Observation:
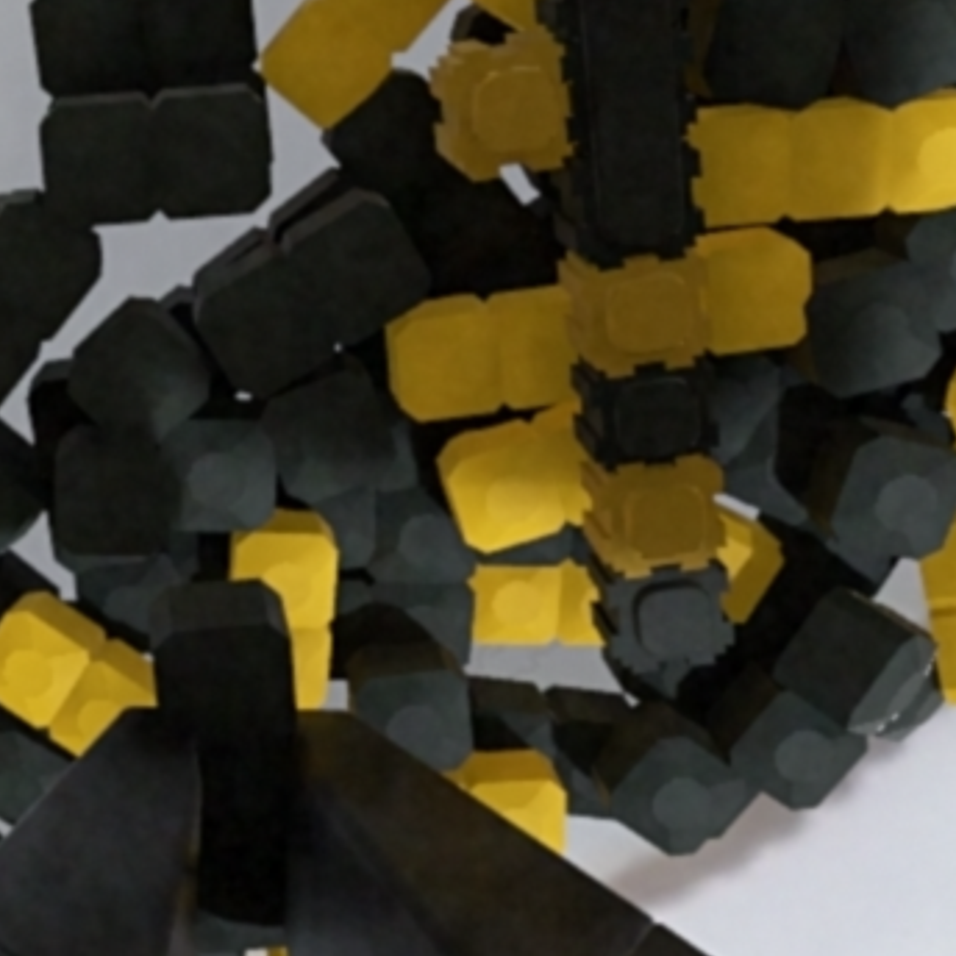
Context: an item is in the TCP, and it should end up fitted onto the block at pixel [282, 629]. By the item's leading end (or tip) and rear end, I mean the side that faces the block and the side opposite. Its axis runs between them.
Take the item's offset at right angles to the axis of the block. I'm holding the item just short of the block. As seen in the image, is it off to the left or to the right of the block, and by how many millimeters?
To the left, 5 mm
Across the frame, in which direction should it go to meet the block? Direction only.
right
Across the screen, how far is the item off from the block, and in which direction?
5 mm to the left
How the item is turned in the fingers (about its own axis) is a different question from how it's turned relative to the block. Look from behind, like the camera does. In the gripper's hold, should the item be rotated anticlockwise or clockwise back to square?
It should be rotated clockwise by 7 degrees.
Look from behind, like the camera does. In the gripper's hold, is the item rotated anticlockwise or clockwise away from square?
It's rotated anticlockwise by 7 degrees.
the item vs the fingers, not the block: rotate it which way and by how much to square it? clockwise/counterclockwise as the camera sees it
clockwise, 7°
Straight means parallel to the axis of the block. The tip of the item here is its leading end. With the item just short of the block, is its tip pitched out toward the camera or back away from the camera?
Out toward the camera
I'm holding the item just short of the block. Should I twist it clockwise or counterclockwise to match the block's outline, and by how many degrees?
Clockwise, 8 degrees.
